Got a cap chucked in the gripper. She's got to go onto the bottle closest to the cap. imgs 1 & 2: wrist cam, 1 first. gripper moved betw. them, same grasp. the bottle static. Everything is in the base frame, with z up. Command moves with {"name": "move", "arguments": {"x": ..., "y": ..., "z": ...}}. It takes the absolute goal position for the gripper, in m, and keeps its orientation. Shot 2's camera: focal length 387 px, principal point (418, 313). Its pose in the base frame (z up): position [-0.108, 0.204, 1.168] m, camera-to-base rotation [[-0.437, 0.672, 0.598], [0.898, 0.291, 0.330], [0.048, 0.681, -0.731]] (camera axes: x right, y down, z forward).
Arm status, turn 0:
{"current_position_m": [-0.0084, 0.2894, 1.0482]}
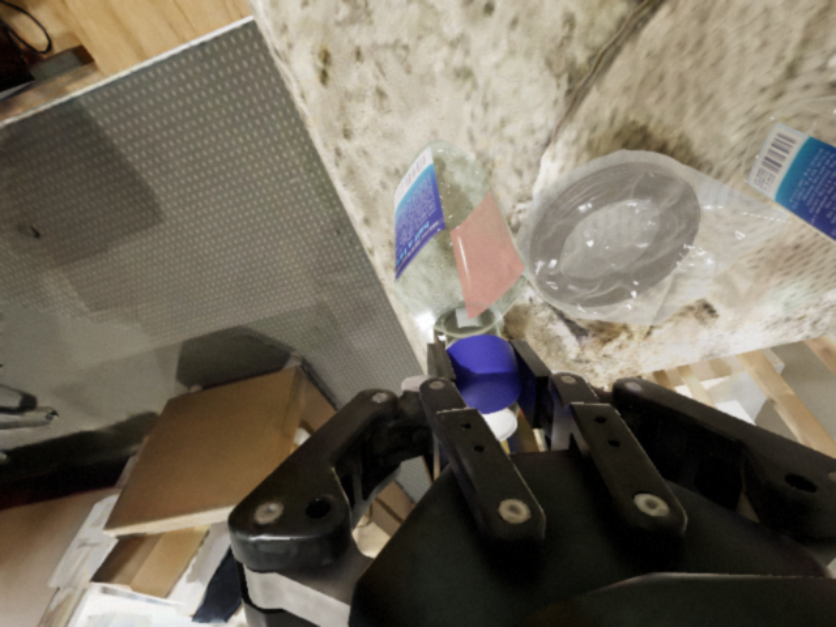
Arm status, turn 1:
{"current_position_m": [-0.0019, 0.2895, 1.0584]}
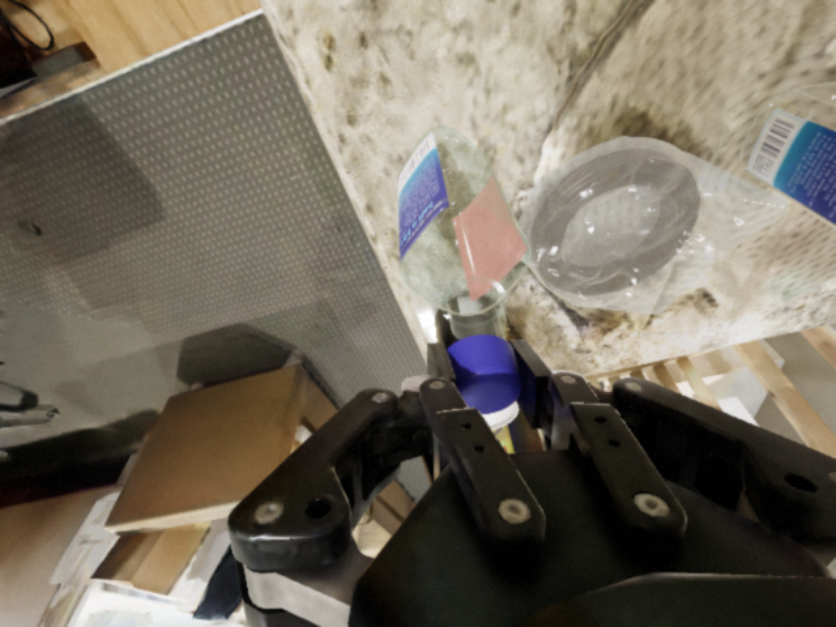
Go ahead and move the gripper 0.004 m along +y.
{"name": "move", "arguments": {"x": -0.0019, "y": 0.2935, "z": 1.0584}}

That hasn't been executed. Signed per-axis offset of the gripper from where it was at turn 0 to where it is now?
[0.0065, 0.0001, 0.0102]
